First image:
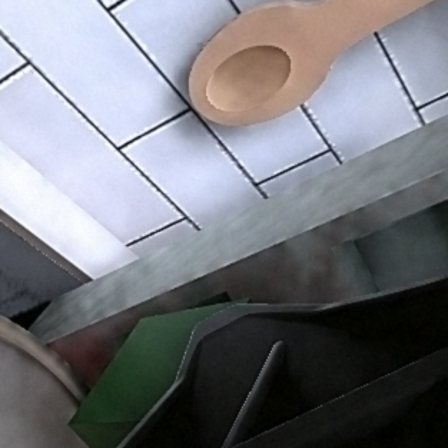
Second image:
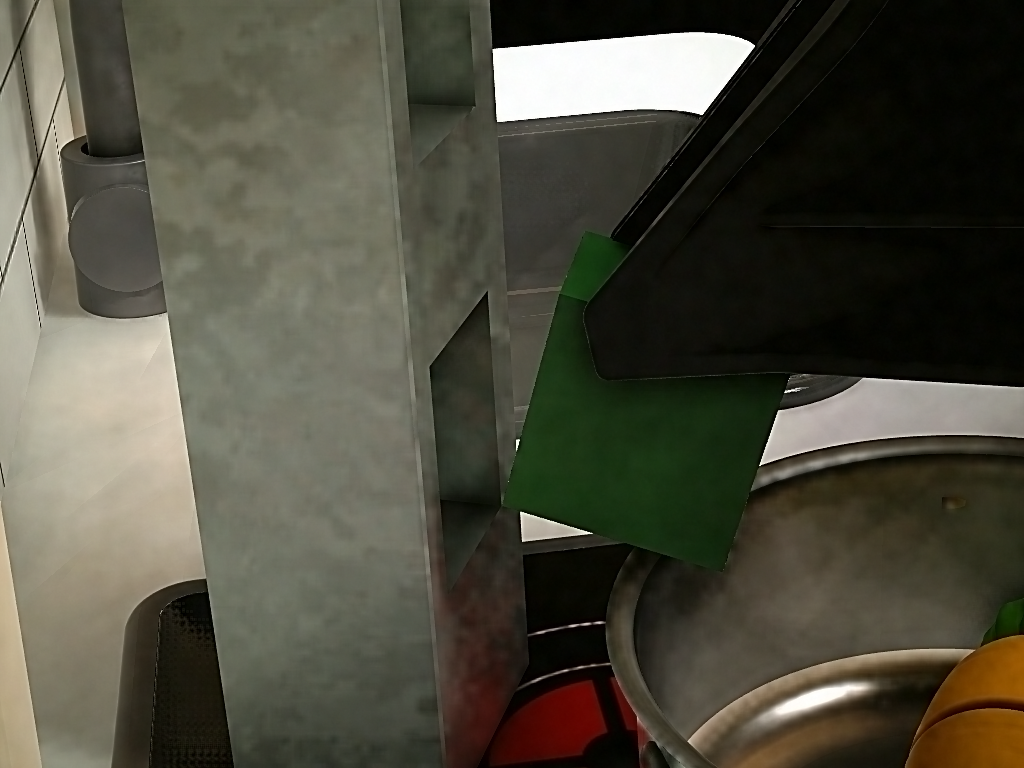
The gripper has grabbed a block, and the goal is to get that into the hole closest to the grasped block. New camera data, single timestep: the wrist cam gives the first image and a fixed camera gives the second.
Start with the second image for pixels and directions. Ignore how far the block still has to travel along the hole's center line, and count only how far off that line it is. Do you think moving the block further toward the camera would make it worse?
Yes
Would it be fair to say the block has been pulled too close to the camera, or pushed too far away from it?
pulled
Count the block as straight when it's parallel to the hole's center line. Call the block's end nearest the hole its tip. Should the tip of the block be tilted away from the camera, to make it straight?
Yes
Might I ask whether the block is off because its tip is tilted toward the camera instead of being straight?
Yes
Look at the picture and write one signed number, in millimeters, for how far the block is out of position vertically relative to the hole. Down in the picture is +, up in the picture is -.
-13.5 mm
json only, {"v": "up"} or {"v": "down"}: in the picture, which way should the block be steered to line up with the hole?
{"v": "down"}
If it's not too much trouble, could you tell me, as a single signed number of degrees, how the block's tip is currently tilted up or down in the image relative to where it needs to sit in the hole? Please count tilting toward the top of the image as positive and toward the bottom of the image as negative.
+12°
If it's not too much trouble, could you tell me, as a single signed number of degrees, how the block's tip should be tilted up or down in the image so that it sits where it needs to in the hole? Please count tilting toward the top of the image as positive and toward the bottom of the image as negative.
-12°
